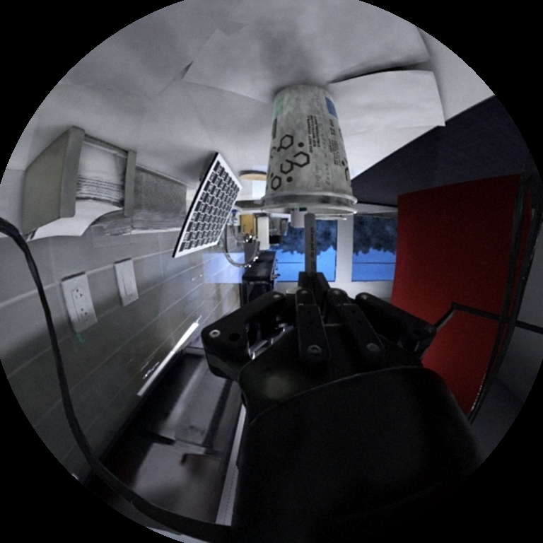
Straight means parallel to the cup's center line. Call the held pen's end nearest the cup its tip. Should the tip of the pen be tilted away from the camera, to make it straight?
No
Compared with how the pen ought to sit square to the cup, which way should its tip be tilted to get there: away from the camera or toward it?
Toward it
